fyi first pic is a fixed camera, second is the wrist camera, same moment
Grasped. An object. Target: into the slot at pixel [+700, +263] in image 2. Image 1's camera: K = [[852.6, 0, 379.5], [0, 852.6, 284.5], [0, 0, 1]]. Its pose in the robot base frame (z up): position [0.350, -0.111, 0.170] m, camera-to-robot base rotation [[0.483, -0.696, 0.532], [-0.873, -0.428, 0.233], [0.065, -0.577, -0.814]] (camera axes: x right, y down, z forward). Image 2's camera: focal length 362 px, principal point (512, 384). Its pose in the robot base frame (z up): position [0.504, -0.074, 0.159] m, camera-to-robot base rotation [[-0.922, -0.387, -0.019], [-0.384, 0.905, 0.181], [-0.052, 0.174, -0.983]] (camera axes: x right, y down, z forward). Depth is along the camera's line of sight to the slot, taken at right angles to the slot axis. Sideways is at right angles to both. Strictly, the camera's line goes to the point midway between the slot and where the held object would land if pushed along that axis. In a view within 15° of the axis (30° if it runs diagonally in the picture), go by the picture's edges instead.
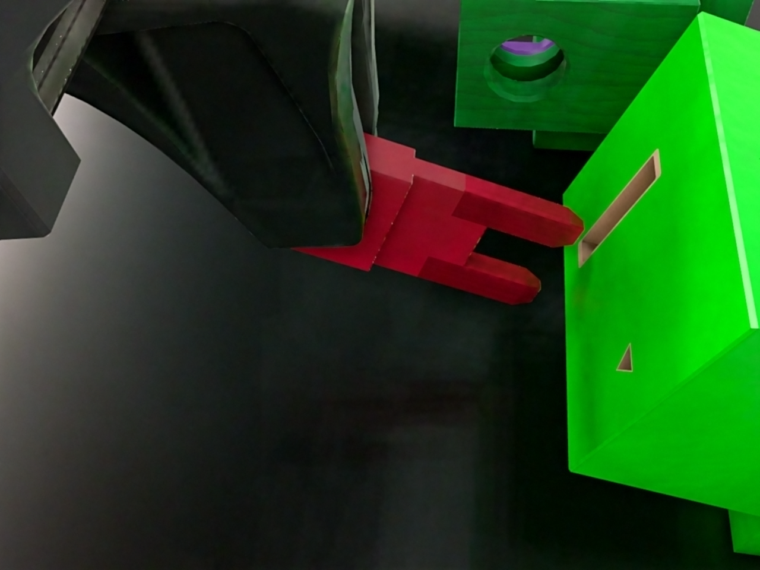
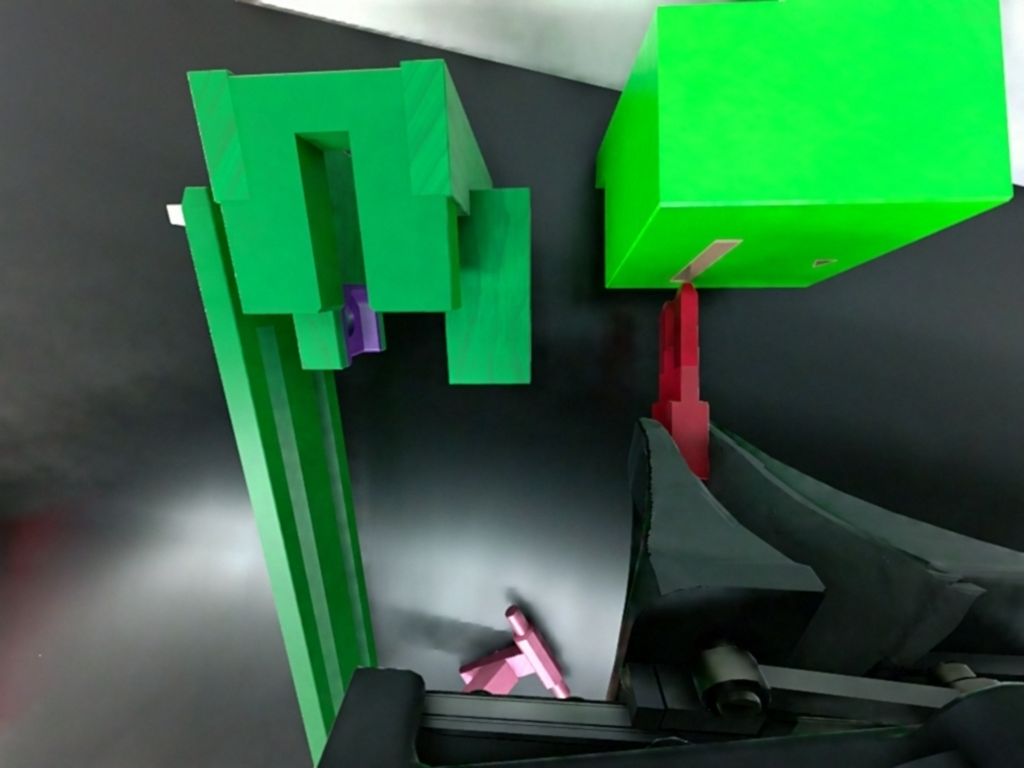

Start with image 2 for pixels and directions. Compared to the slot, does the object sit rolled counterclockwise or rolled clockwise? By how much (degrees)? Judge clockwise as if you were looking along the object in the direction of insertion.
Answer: Counterclockwise, 6.6°
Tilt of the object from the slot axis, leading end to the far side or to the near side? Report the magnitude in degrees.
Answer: Far side, 1.2°
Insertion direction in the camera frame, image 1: [0.95, 0.25, 0.18]
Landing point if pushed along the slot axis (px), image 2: (676, 285)
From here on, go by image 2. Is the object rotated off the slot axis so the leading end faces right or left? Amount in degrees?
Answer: Right, 0.3°
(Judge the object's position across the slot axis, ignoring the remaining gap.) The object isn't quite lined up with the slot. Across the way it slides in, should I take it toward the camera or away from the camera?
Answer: toward
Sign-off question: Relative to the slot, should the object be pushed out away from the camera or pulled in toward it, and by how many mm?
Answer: In toward the camera, 17.1 mm
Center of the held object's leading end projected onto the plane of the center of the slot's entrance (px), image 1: (570, 267)
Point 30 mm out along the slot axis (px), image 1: (467, 167)
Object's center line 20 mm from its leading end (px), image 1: (466, 235)
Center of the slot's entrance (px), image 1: (616, 212)
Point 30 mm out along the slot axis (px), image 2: (702, 369)
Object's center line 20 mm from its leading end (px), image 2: (676, 353)
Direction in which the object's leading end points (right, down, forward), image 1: [0.94, 0.27, 0.18]
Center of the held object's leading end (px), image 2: (676, 294)
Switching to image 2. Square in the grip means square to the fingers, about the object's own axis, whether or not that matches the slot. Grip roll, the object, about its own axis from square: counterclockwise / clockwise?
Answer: Counterclockwise
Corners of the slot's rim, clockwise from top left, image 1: (653, 154), (656, 178), (582, 263), (581, 240)
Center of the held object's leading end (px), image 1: (556, 263)
